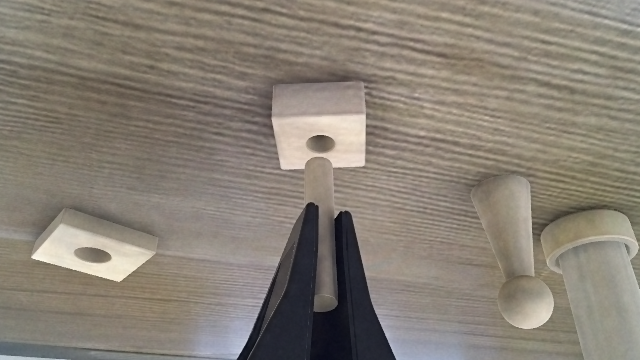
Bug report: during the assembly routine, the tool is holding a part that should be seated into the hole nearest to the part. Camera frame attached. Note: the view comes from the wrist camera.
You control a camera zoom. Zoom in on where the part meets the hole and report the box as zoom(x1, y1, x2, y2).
zoom(180, 50, 410, 280)
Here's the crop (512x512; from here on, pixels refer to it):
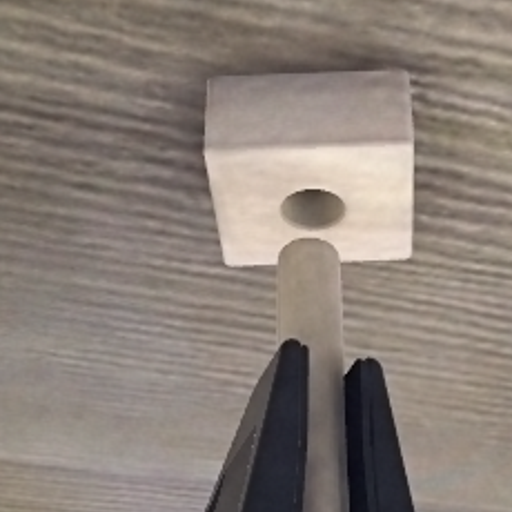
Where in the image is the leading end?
(308, 256)
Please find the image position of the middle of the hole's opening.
(312, 211)
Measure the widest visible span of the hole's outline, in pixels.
64 px
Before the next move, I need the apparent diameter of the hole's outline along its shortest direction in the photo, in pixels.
40 px
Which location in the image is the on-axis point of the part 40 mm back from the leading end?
(313, 501)
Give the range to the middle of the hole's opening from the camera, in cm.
18.8 cm
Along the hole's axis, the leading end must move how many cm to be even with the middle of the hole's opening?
1.35 cm
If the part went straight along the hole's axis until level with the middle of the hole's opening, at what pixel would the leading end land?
(308, 182)
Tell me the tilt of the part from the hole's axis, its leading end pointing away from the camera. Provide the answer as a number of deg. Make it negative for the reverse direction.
7
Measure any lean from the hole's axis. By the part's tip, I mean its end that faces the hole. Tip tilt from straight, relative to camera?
7° away from the camera.
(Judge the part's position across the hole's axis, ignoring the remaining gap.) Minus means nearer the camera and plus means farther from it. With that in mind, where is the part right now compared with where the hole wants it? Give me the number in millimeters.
-6.9 mm
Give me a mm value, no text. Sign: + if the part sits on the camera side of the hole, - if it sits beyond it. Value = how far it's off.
6.9
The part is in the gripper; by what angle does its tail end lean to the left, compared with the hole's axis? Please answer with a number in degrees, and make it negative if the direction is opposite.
-1
